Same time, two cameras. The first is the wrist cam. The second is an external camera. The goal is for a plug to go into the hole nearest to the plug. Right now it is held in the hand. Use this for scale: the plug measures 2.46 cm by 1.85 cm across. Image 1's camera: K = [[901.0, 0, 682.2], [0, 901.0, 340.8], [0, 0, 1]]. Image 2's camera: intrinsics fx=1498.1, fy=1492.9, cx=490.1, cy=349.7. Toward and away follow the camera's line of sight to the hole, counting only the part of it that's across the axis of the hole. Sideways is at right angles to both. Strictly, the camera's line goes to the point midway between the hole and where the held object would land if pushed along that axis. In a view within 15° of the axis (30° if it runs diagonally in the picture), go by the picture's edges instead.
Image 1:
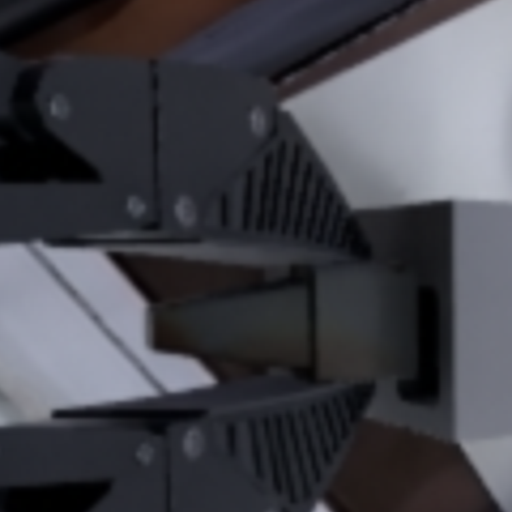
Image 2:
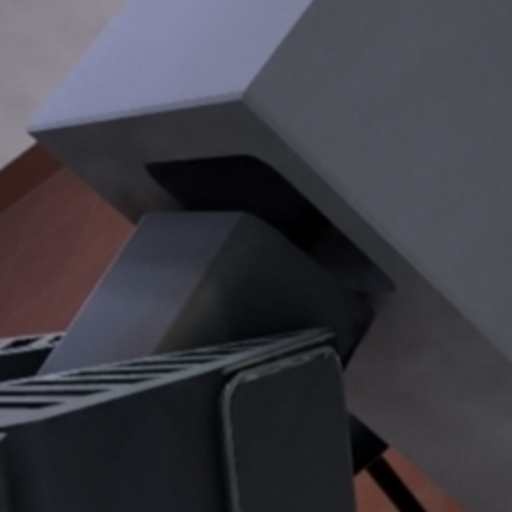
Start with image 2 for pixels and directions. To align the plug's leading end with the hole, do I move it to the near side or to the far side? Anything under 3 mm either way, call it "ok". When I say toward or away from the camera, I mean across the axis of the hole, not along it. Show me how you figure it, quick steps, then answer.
Image 2: leading end at (257, 264), hole at (266, 226)
Image 1: leading end at (400, 319), hole at (416, 345)
Let g be the gap along the axis, d the offset away from image 2's camera, and s the offset to the right in image 2
s ≈ 1.5 mm
In image 2 it looks 3.7 mm out along the axis: 0.95 g + 0.31 d = 3.7
In image 1 it looks -6.0 mm across the axis (down is positive): -0.95 d + 0.31 s = -6.0
Solving: g = 1.7 mm, d = 6.8 mm
Answer: Near side
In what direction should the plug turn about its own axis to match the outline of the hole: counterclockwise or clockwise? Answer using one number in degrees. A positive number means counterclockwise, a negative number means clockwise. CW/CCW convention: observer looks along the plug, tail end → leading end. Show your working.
Across its leading end, its midline runs from (191, 212) to (319, 313)
Matched to the hole, that would run from (190, 212) to (321, 313)
So it's rolled about 2° clockwise
Answer: 2
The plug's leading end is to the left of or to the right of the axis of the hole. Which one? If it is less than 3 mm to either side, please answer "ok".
ok
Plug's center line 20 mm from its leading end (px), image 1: (307, 323)
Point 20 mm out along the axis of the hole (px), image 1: (326, 350)
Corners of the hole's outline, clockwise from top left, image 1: (395, 285), (438, 287), (439, 409), (397, 399)
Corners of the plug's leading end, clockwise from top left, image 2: (136, 212), (254, 211), (386, 319), (260, 308)
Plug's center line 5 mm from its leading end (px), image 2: (233, 305)
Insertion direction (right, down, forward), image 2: [0.51, -0.80, 0.32]
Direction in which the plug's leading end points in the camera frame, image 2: [0.46, -0.84, 0.29]
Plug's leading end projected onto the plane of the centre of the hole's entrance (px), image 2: (267, 251)
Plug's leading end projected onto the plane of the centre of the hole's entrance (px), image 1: (407, 319)
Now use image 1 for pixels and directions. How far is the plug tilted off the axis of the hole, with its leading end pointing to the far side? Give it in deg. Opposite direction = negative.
-4
